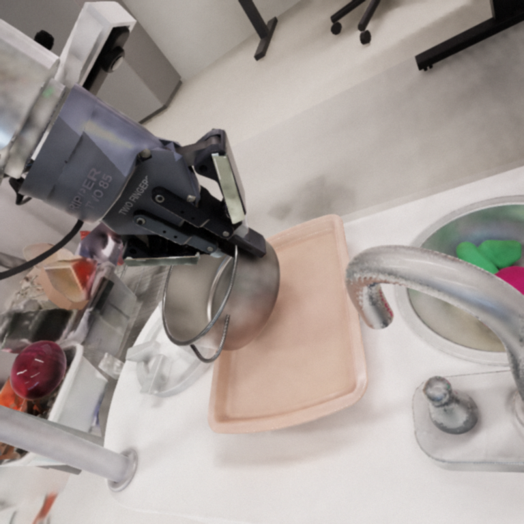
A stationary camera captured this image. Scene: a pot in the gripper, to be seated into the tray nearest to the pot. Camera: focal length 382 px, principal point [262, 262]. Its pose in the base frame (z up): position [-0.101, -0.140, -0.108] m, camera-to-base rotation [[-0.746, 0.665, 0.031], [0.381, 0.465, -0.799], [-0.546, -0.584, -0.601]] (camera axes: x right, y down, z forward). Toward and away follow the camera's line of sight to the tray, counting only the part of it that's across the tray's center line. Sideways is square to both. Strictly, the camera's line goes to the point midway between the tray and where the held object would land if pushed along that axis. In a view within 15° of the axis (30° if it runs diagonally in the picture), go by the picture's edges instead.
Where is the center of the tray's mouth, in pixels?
[279, 310]
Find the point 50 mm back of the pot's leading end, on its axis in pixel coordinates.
[199, 278]
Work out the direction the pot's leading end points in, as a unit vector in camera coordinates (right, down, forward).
[0.75, 0.32, 0.58]
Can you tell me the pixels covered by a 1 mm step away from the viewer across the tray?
0.7
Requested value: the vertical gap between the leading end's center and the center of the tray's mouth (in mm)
25.2 mm
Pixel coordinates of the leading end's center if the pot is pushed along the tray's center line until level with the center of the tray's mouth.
[257, 306]
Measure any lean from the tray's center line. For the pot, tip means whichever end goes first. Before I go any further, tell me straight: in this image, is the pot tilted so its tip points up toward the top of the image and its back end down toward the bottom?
Yes
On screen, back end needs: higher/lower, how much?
Higher, 20°
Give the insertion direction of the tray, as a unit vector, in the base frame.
[0.00, 0.00, -1.00]
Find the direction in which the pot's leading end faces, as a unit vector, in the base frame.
[-0.33, -0.03, -0.94]
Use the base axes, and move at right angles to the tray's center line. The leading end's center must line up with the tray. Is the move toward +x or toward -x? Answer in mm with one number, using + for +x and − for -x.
-15.8
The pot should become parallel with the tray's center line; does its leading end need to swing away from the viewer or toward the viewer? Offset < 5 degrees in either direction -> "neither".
neither
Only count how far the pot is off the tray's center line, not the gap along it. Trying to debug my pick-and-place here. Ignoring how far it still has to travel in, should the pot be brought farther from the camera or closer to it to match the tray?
Closer
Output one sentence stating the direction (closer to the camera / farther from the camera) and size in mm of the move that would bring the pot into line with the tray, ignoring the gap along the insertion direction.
Move it 26.9 mm closer to the camera.
